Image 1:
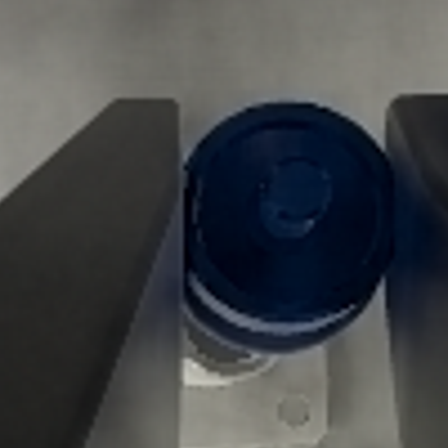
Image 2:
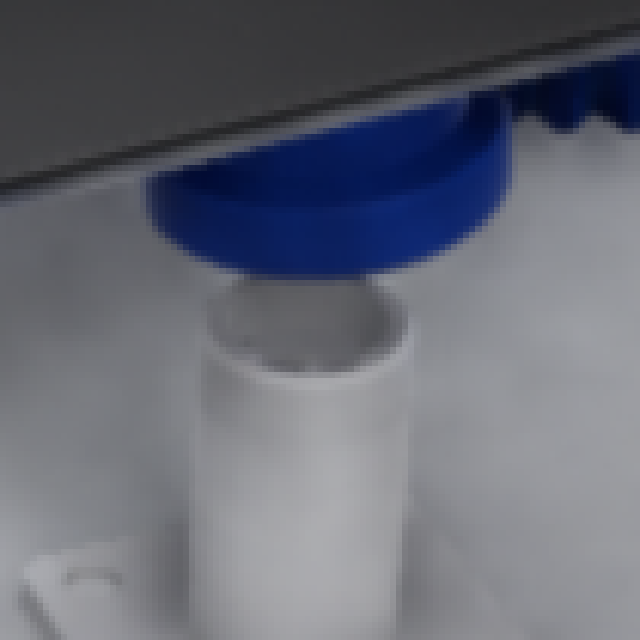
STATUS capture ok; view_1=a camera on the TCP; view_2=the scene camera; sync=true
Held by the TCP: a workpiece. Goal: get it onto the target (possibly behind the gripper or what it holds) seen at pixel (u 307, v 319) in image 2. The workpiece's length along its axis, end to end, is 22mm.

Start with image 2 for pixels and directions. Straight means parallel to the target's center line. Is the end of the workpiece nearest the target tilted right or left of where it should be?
right
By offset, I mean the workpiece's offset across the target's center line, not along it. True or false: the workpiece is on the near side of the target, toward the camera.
False
